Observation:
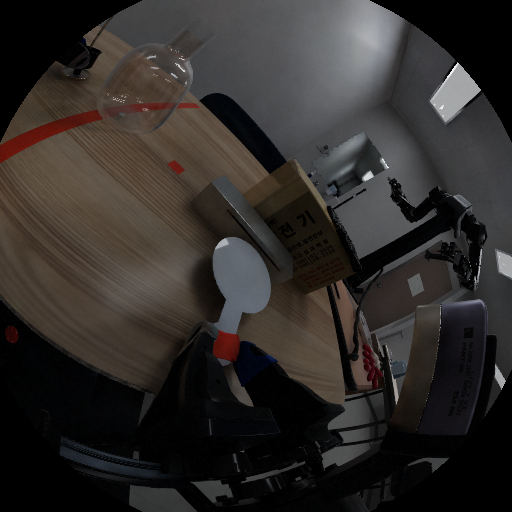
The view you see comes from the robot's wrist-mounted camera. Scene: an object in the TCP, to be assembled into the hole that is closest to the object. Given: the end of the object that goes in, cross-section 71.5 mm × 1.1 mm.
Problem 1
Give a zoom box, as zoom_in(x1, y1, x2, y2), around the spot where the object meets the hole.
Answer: zoom_in(140, 150, 370, 380)
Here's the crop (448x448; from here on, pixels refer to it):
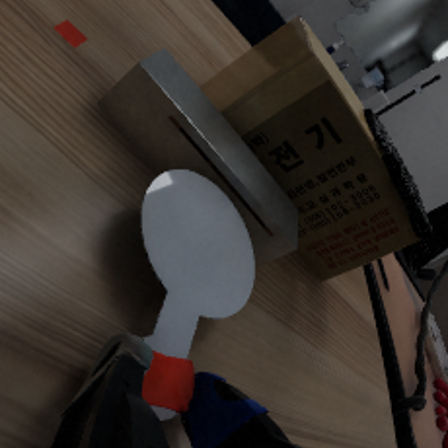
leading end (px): [221, 190]
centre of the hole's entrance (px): [224, 179]
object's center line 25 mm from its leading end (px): [210, 224]
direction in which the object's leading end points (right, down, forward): [0.20, -0.66, 0.73]
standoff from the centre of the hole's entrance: 6.4 mm
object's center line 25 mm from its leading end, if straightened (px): [211, 218]
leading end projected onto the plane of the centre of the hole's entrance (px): [223, 184]

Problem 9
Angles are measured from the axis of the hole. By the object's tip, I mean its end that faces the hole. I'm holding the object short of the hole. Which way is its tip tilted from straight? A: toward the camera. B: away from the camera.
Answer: A

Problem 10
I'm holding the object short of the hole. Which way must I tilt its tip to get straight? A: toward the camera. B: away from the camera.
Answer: B

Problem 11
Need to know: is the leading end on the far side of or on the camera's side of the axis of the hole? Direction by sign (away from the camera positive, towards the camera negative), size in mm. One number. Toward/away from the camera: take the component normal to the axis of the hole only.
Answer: 3.4

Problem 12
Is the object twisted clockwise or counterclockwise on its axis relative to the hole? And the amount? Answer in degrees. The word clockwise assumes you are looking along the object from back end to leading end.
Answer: 0.4° counterclockwise
